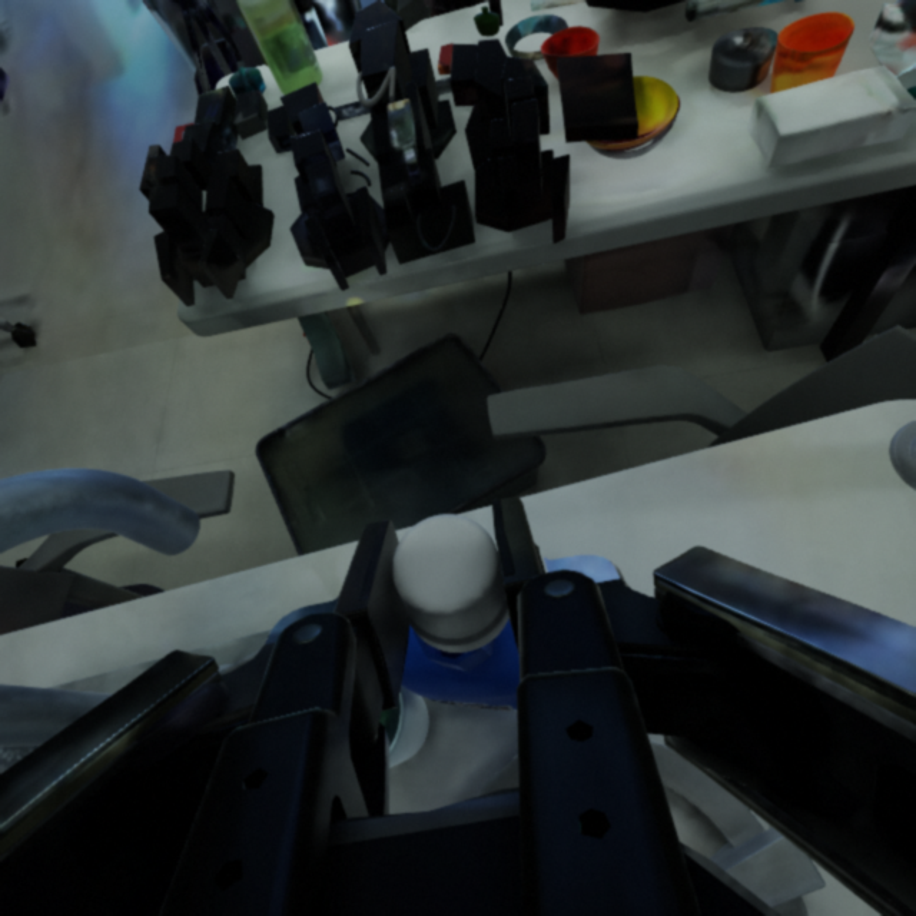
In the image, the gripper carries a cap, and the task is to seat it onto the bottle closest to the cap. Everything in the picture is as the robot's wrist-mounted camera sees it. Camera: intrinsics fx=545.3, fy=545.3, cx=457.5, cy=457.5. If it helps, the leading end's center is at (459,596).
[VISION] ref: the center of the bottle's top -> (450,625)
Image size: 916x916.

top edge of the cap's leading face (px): (459,546)
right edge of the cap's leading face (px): (513,595)
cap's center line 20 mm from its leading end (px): (446,566)
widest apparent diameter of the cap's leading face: 110 px
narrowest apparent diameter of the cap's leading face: 105 px
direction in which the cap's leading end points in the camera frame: [0.13, 0.53, 0.84]
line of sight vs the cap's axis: 19°
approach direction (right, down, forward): [0.19, 0.44, 0.88]
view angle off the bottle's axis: 15°
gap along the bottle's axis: 20 mm
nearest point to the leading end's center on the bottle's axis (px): (432,611)
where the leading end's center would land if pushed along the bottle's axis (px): (473,612)
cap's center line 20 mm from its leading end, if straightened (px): (440,575)
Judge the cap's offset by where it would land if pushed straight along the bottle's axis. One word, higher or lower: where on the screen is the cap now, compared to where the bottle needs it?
higher
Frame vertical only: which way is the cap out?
Toward the top
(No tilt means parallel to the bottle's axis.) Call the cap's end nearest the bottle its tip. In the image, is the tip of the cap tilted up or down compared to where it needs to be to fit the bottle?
down
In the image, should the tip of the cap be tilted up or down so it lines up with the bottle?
up
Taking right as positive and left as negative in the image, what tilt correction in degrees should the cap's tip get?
3°
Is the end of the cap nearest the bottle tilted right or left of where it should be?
left
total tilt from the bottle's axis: 7°
